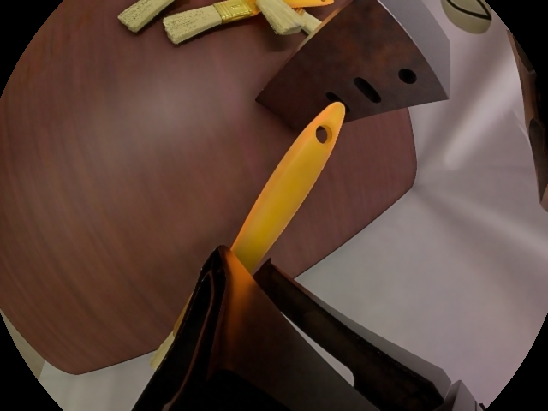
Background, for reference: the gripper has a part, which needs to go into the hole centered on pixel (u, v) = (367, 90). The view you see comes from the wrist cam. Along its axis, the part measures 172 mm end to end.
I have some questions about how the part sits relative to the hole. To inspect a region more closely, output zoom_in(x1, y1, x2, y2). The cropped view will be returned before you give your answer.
zoom_in(210, 50, 450, 290)
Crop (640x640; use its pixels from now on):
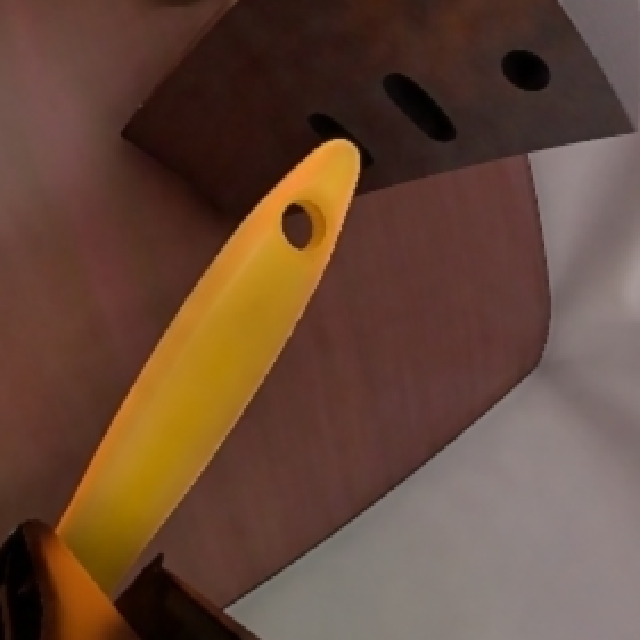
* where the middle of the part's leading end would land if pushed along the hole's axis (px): (381, 84)
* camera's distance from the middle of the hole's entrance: 10.2 cm
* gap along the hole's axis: 16.2 mm
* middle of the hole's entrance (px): (420, 108)
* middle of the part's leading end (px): (349, 144)

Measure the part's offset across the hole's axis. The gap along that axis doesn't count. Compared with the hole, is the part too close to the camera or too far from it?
Too close

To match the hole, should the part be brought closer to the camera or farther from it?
Farther

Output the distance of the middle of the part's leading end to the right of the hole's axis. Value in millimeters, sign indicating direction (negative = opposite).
-8.0

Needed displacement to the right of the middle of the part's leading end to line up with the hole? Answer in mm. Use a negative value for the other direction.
8.0
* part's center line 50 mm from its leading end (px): (181, 409)

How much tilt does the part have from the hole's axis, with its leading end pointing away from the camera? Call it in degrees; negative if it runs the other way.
-6

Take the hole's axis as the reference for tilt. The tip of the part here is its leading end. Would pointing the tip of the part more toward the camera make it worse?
Yes

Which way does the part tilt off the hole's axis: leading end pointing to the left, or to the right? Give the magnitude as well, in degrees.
right, 4°

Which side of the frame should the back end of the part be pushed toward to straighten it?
Right
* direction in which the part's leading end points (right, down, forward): [0.53, -0.84, -0.05]
